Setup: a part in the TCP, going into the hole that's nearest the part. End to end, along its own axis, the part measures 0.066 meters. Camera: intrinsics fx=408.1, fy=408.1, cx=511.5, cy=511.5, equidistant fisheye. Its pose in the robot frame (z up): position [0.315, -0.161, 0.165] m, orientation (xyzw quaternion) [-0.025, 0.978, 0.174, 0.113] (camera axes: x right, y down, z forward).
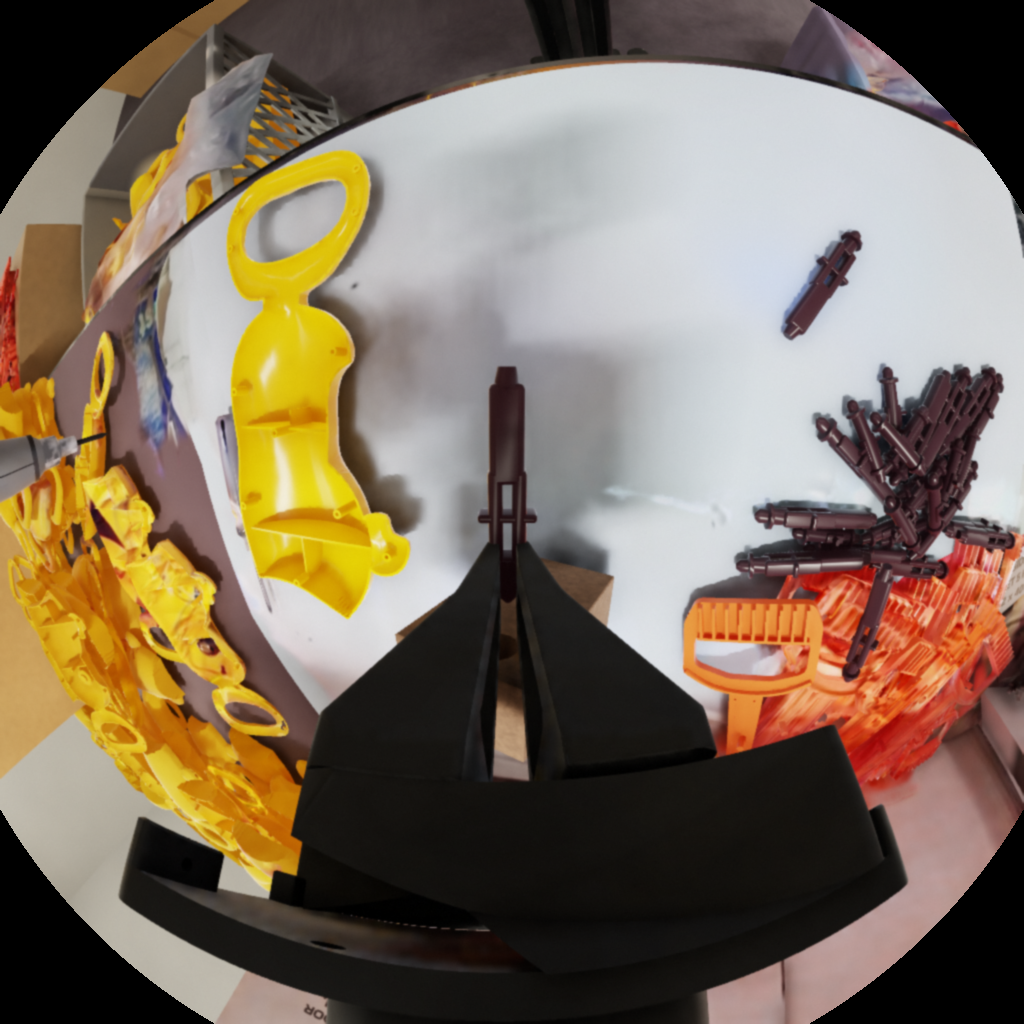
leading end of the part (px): [507, 600]
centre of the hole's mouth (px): [498, 646]
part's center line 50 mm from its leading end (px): [506, 430]
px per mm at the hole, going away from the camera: 2.0
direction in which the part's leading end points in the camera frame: [0.00, 0.94, 0.35]
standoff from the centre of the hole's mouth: 15.1 mm
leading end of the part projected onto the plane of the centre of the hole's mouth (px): [507, 640]
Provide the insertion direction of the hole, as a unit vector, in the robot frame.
[0.00, 1.00, 0.00]
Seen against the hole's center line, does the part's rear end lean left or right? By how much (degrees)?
left, 1°
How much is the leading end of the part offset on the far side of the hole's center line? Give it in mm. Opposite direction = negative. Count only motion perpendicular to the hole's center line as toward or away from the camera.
2.7
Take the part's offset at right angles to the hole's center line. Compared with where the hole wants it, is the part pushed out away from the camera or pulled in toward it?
Pushed out
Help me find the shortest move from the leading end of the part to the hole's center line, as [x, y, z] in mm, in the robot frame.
[2.2, 0.0, 3.4]
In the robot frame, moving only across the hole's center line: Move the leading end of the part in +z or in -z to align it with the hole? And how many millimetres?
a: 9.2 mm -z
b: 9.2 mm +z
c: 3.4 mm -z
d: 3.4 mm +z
d
